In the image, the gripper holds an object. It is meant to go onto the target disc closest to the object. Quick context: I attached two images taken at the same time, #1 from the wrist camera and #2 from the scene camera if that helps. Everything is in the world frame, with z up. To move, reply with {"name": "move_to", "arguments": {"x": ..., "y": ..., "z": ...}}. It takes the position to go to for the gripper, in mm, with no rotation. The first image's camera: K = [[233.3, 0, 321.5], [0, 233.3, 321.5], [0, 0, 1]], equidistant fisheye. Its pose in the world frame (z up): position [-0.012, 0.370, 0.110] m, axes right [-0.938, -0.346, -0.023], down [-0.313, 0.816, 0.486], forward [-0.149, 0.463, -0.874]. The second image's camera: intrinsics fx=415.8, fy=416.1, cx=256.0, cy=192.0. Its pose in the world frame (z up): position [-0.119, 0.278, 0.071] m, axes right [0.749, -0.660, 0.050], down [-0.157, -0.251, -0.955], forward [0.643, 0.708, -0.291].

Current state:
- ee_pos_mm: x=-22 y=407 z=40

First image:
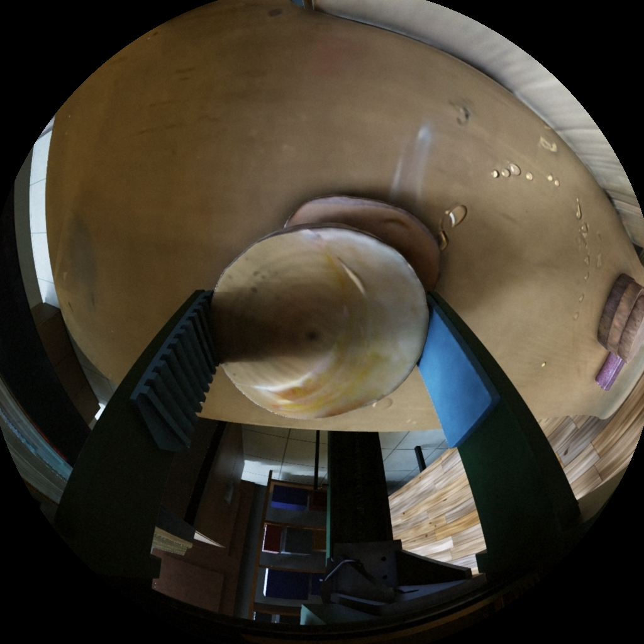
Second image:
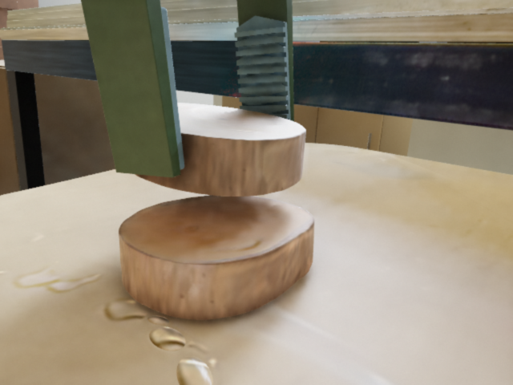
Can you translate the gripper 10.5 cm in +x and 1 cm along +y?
{"name": "move_to", "arguments": {"x": 83, "y": 417, "z": 40}}
